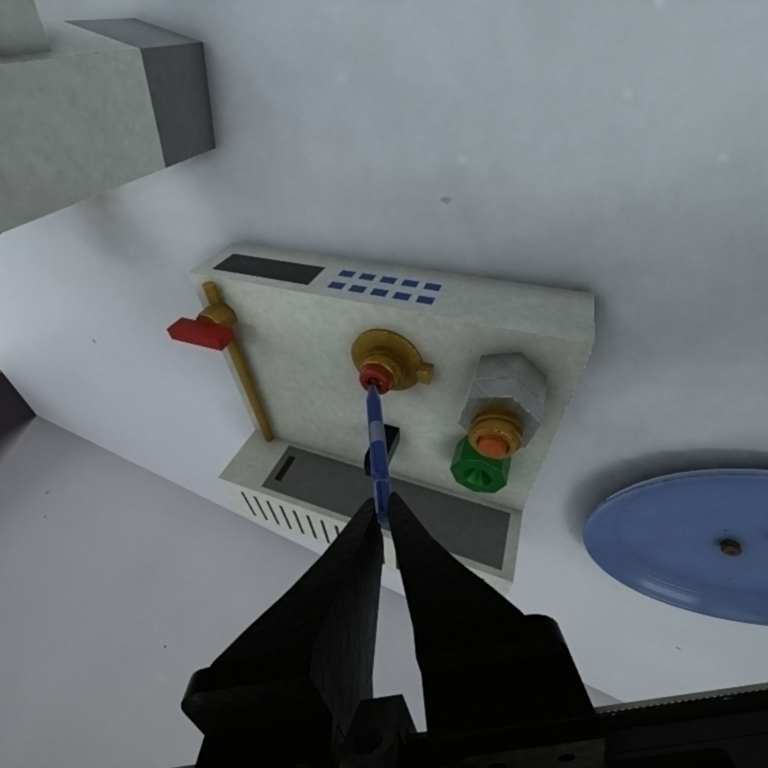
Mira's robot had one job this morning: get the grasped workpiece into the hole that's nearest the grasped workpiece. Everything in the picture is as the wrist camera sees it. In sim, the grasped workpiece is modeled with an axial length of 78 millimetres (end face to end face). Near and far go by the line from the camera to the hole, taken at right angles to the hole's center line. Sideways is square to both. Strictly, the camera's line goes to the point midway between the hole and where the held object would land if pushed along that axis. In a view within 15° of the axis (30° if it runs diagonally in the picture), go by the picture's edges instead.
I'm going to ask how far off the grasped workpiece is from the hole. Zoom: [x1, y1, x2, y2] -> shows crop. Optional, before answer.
[310, 350, 410, 450]
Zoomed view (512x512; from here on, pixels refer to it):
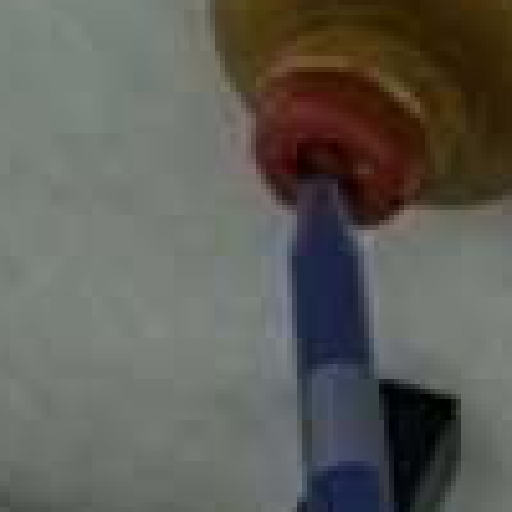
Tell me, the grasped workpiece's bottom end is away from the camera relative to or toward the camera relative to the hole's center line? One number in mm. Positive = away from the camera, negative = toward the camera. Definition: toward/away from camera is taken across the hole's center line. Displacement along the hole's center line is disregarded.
0
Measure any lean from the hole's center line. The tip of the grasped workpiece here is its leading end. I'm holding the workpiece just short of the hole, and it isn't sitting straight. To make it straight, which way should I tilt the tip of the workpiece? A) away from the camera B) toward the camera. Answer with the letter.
B
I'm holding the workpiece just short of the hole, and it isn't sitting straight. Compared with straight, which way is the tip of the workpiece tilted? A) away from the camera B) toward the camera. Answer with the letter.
A
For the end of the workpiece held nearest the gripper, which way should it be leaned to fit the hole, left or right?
left
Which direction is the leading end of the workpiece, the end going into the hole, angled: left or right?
left
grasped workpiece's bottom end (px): (318, 186)
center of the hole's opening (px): (323, 175)
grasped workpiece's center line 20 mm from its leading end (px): (331, 324)
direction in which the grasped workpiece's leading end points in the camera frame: [-0.09, -0.67, 0.73]
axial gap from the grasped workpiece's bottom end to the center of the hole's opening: 2 mm
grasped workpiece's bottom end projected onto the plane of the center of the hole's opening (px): (325, 174)
